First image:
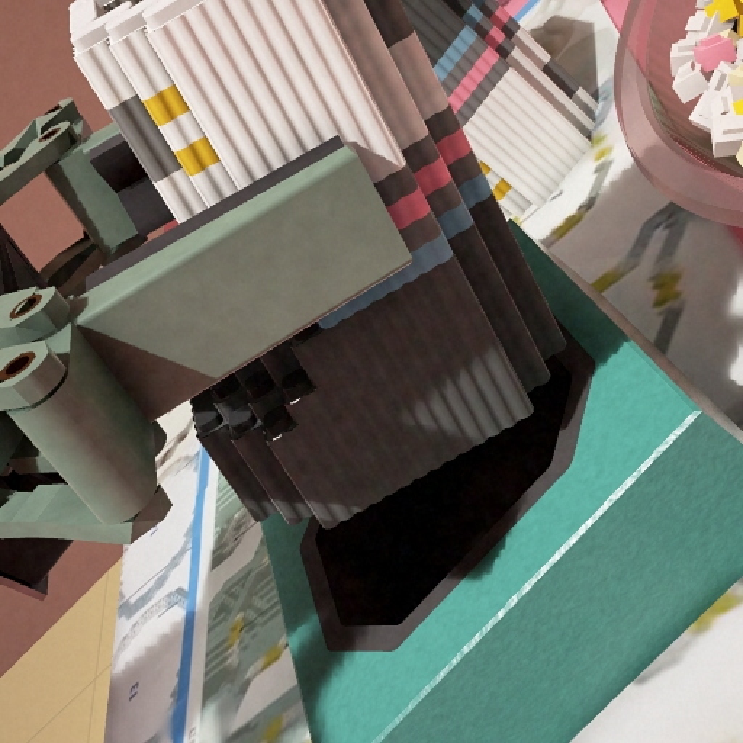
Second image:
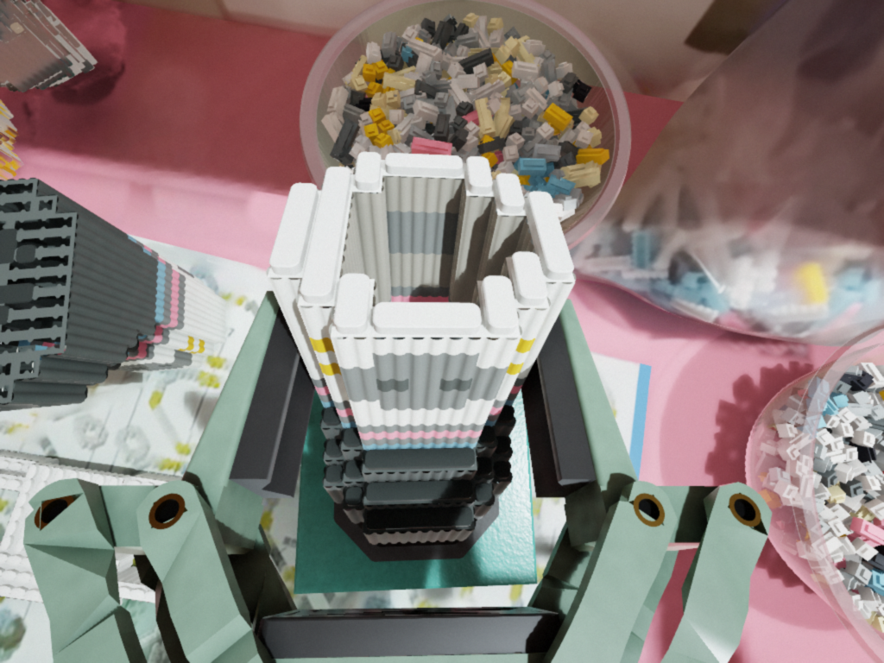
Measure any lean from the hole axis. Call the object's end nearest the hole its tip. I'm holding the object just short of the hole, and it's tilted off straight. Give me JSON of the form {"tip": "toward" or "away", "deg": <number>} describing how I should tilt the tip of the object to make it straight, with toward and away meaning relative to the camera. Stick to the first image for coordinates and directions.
{"tip": "toward", "deg": 8}
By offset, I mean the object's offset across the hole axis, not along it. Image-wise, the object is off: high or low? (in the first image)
High
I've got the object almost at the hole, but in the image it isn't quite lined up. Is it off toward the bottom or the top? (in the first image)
top
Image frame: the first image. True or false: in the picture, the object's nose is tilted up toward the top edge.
False
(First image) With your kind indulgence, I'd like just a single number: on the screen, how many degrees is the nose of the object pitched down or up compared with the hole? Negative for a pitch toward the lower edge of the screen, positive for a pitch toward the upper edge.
-21°
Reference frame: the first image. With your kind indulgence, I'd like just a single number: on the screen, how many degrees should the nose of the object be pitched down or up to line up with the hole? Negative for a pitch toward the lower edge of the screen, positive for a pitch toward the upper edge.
+21°
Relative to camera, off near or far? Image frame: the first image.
Near
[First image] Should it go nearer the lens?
No
